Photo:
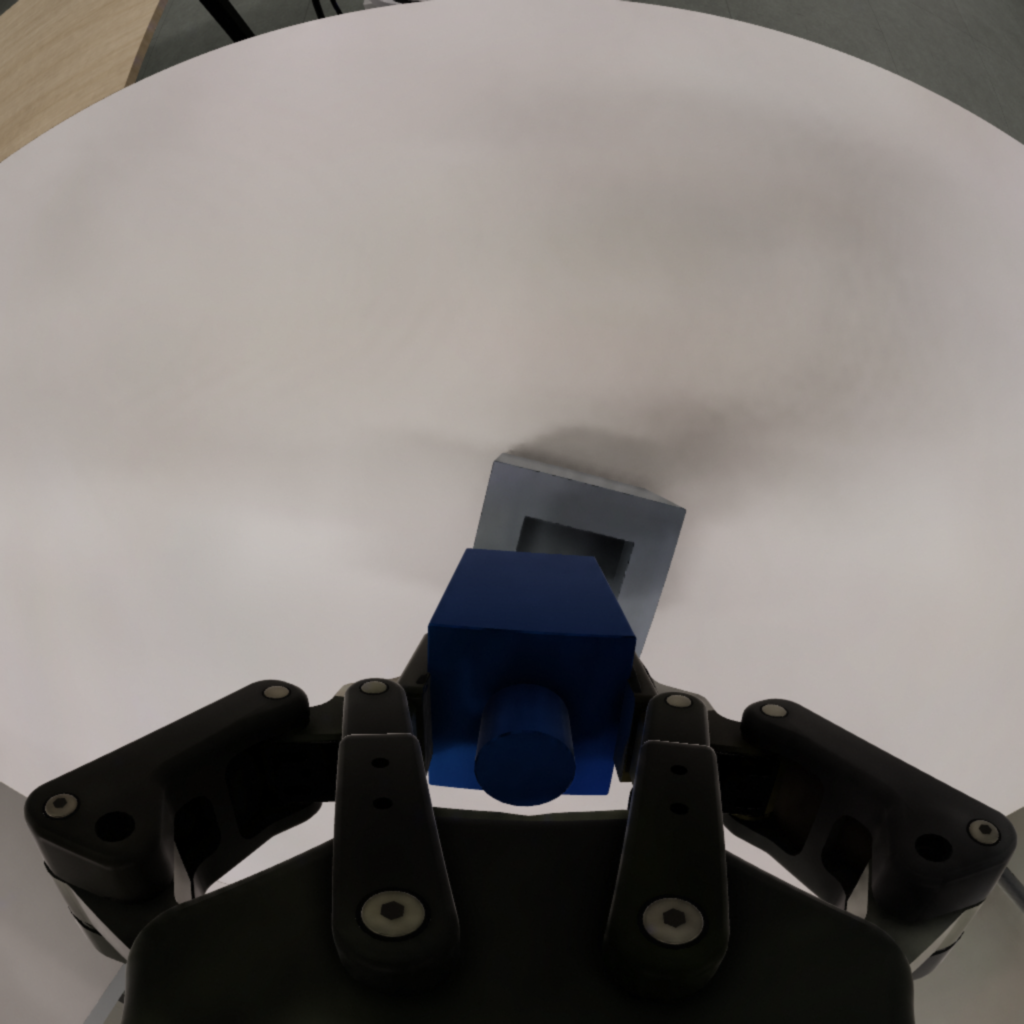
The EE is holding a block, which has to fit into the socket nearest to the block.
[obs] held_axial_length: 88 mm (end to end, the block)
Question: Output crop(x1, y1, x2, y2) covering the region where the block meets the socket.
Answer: crop(310, 380, 800, 870)
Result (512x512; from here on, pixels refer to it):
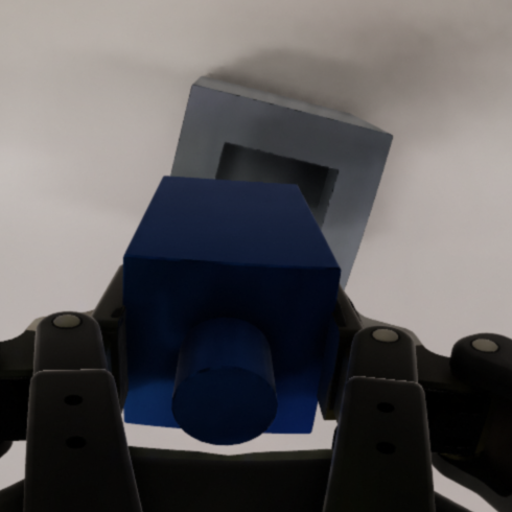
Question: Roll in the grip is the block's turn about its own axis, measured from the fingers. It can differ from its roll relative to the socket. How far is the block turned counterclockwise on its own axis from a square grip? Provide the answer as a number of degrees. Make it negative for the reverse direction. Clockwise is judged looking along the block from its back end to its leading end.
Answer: -1.3
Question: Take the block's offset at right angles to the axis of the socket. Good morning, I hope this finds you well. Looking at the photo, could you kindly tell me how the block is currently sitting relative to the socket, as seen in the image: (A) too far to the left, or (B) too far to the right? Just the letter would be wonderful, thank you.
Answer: A
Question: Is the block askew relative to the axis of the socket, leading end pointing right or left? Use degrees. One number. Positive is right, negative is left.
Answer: +0.1
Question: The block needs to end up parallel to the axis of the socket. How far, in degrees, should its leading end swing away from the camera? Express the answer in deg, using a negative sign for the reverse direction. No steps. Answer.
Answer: +0.1
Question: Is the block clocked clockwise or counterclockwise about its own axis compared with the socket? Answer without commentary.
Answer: counterclockwise
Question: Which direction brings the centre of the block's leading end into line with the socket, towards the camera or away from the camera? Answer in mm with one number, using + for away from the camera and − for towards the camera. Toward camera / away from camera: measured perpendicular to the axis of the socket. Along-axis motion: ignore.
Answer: +7.4
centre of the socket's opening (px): (267, 211)
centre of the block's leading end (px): (225, 243)
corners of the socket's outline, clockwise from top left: (224, 141), (339, 169), (306, 276), (196, 252)
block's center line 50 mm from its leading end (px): (225, 313)
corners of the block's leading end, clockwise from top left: (162, 175), (298, 184), (284, 305), (158, 297)
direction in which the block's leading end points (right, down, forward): [0.03, -0.16, 0.99]
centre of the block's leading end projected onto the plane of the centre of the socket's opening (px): (225, 200)
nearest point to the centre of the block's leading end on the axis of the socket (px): (278, 257)
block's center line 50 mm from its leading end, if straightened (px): (225, 313)
